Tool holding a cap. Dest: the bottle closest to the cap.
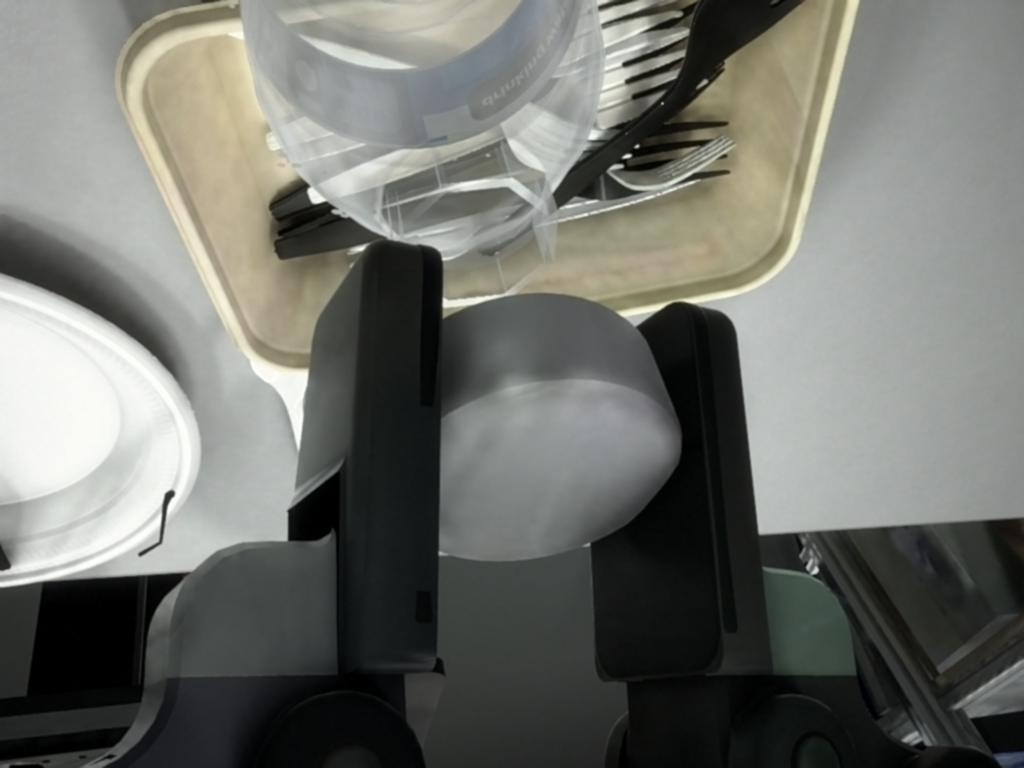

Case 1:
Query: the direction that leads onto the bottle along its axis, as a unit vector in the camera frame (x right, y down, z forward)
[-0.19, -0.76, 0.62]
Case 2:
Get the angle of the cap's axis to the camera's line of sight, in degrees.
49
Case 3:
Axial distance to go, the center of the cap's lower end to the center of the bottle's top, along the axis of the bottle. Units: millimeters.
33.9 mm
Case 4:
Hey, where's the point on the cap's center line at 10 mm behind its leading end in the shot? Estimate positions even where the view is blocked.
(534, 467)
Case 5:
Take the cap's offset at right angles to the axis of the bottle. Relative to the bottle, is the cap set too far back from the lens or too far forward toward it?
Too far forward toward the lens, 10.0 mm.
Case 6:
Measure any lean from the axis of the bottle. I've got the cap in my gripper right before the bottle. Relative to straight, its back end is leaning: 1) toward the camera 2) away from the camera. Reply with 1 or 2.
1
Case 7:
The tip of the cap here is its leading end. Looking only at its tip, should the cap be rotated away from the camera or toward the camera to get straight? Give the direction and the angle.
Toward the camera, 3°
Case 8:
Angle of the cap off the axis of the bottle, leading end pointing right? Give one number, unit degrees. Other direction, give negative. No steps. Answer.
0
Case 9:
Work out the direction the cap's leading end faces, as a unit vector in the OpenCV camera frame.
[-0.18, -0.73, 0.66]
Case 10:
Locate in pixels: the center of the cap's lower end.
(516, 392)
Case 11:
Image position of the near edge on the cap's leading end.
(491, 293)
